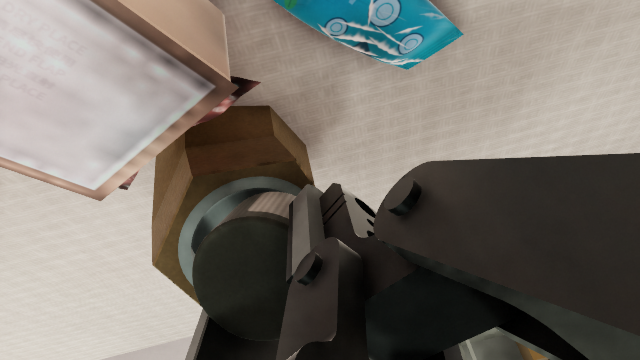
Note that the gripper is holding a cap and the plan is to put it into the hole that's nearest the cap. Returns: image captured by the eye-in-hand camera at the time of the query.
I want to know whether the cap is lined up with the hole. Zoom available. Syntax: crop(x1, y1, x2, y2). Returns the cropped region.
crop(110, 80, 390, 360)
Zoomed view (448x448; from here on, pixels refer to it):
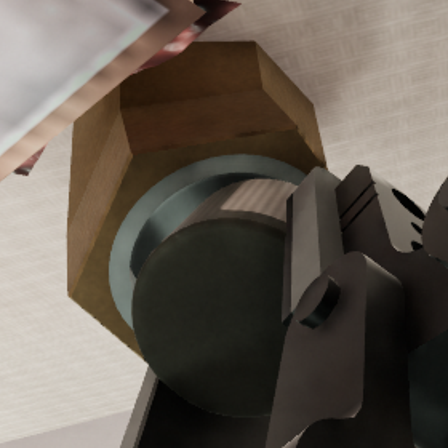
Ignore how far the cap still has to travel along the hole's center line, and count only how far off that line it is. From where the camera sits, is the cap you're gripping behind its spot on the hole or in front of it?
In front
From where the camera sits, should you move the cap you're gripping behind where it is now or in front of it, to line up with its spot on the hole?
Behind
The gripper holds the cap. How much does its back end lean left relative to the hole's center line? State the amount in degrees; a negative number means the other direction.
22
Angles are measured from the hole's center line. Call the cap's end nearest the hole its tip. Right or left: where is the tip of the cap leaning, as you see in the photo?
right
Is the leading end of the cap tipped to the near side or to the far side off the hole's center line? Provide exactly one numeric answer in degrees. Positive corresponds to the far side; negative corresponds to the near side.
20
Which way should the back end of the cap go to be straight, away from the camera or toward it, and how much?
Away from the camera, 20 degrees.
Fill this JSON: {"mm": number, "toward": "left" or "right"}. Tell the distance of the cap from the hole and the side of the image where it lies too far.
{"mm": 6, "toward": "right"}
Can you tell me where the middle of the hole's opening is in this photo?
(230, 261)
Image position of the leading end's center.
(267, 262)
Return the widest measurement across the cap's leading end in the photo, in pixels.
176 px
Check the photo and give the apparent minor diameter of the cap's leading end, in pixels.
161 px
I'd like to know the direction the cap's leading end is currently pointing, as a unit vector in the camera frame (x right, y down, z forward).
[0.10, -0.23, 0.97]
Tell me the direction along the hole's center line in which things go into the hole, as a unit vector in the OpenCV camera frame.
[-0.36, -0.38, 0.85]
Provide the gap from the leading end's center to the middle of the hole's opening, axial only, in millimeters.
7 mm
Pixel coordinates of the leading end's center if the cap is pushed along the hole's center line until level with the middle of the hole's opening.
(256, 242)
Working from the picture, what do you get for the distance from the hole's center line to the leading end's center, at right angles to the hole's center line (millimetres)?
6 mm
